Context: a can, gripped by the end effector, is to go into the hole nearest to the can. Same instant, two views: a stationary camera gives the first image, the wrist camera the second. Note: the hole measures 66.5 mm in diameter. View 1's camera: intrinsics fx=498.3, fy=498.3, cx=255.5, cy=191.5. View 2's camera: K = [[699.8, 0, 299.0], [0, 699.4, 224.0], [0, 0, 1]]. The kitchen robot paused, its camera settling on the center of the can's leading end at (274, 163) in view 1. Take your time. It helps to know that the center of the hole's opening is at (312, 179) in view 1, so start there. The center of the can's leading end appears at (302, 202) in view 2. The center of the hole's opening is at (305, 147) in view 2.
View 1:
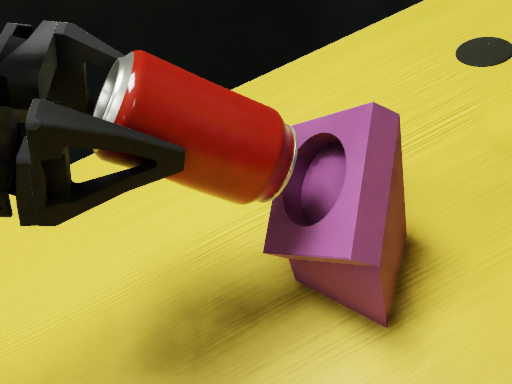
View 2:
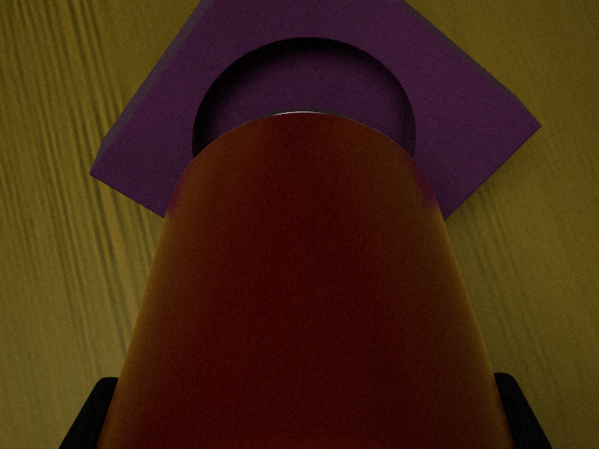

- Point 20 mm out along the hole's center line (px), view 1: (289, 171)
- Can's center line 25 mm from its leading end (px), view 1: (242, 151)
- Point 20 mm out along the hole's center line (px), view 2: (310, 180)
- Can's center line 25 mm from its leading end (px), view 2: (302, 258)
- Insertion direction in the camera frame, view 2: [-0.07, -0.54, 0.84]
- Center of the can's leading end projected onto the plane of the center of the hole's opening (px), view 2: (294, 149)
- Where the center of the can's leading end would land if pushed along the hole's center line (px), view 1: (310, 176)
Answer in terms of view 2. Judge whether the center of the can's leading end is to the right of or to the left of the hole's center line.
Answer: Left
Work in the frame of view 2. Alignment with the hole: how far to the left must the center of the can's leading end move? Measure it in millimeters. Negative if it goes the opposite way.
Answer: -3.1
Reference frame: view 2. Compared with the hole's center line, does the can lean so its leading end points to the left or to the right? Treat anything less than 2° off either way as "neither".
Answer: Right
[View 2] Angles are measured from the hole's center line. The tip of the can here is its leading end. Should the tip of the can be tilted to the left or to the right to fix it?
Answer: The tip should be tilted to the left.
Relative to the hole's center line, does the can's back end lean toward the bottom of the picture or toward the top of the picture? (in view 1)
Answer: Up
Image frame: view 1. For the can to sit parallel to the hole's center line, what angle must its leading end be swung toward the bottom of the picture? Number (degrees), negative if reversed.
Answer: -2
